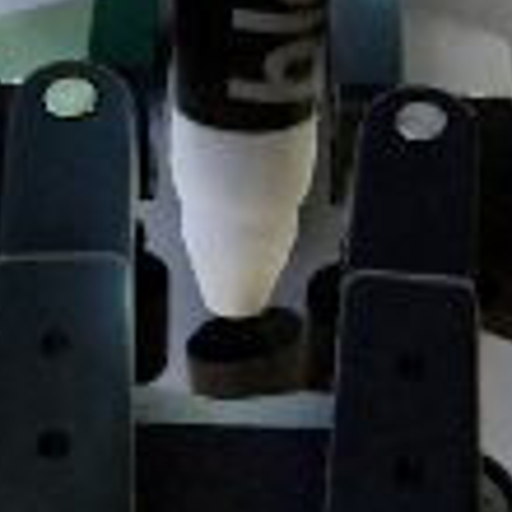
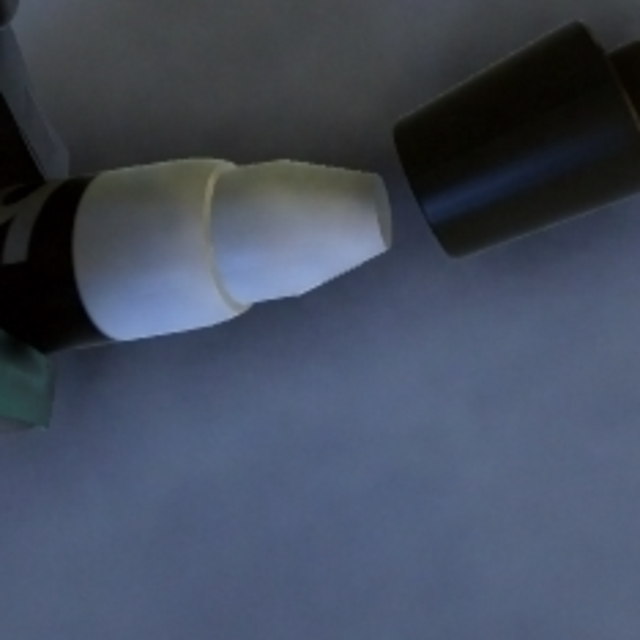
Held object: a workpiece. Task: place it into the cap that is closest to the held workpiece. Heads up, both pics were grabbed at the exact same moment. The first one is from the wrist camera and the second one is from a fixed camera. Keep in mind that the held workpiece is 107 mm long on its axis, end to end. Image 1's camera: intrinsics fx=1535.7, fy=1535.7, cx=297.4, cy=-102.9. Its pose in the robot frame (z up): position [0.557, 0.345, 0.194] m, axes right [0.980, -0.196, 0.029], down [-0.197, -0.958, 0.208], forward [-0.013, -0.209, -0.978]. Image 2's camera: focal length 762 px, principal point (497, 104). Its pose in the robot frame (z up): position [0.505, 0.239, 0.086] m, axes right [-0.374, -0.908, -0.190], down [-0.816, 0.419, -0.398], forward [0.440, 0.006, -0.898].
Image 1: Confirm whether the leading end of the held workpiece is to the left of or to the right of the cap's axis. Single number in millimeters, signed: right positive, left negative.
0

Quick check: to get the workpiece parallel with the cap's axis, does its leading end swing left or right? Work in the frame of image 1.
Right

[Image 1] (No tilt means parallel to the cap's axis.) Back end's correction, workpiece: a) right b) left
b

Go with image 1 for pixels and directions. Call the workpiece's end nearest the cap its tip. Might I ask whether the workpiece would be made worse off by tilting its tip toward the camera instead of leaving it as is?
No

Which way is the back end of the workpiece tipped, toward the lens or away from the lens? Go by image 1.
Toward the lens
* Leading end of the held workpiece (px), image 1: (235, 300)
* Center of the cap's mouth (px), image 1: (244, 335)
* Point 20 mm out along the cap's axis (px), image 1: (212, 193)
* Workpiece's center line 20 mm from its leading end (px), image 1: (242, 161)
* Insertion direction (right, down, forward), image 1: [0.20, 0.96, 0.20]
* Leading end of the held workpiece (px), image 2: (383, 211)
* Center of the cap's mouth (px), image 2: (425, 190)
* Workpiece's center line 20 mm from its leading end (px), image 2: (200, 241)
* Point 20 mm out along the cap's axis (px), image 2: (256, 269)
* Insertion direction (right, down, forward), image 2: [0.91, -0.42, -0.01]
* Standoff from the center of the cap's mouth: 5 mm
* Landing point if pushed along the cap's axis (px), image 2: (425, 191)
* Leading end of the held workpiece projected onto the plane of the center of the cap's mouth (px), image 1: (243, 335)

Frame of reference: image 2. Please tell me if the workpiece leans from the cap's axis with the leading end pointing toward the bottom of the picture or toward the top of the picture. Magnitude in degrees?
16° down

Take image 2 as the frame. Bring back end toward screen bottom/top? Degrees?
Toward screen bottom, 16°
